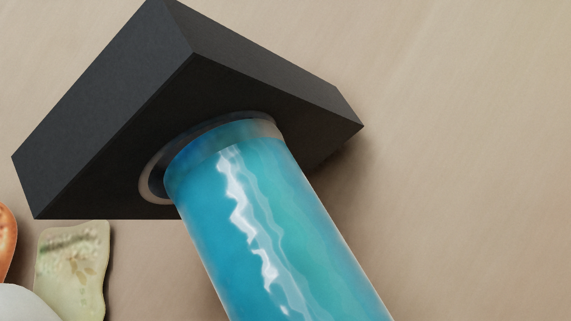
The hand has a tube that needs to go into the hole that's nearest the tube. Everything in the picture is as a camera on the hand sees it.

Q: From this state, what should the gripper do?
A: Shift the tube 4.0 mm left. Then guide it straight in.

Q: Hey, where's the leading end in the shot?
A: x=221, y=157

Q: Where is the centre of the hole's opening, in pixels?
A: x=211, y=160

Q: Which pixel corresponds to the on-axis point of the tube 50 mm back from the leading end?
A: x=286, y=275

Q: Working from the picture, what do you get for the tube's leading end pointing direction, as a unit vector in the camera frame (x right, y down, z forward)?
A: [-0.48, -0.78, 0.40]

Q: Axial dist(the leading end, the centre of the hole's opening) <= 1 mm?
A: yes

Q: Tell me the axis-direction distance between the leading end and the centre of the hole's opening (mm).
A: 0.8 mm

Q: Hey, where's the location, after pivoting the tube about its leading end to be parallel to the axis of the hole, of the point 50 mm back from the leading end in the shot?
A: x=288, y=274

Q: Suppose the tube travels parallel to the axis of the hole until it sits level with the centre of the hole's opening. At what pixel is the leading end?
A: x=220, y=155
